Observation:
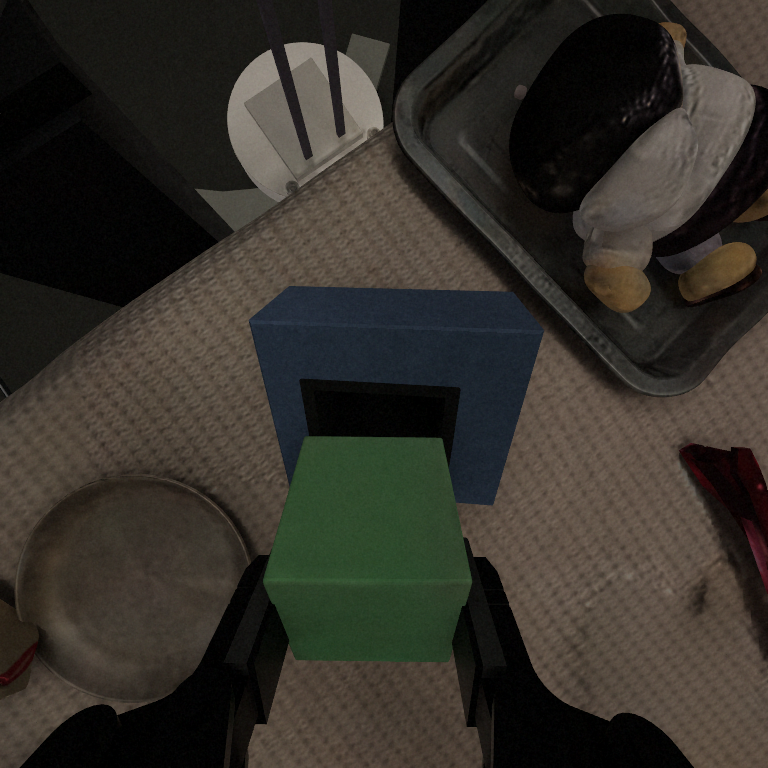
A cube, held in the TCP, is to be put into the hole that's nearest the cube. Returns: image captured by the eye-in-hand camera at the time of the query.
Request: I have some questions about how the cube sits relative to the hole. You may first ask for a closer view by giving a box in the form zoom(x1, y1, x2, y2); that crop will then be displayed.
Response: zoom(150, 240, 590, 680)
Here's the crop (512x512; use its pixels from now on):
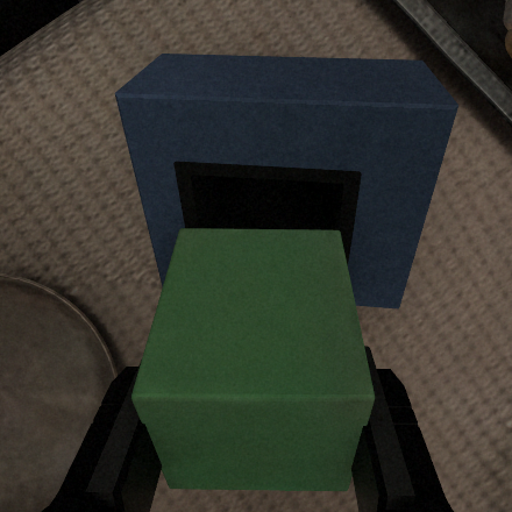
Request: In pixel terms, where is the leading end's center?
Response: (262, 281)
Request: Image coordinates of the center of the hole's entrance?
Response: (267, 236)
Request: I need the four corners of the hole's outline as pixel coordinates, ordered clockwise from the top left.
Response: (190, 174), (344, 182), (331, 287), (205, 278)
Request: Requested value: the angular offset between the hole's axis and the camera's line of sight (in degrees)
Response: 44 deg
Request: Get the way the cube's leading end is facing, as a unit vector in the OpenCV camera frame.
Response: [0.02, -0.55, 0.84]
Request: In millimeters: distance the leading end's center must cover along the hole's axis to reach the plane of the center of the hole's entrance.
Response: 15.1 mm
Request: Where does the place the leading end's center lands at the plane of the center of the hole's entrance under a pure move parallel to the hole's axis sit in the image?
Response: (266, 249)
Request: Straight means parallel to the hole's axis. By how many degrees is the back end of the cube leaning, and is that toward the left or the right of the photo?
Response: 4°, toward the right.
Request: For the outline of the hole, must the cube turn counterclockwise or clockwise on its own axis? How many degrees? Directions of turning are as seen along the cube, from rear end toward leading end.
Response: 0 deg
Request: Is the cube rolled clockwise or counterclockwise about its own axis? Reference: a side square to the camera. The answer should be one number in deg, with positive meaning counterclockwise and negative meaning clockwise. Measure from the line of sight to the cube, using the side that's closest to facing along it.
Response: 3
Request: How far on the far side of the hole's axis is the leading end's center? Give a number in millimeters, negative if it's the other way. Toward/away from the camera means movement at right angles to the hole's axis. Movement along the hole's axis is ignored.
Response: 7.1
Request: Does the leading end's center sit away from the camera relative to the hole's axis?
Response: yes
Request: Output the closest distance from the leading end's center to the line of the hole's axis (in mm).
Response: 7.2 mm
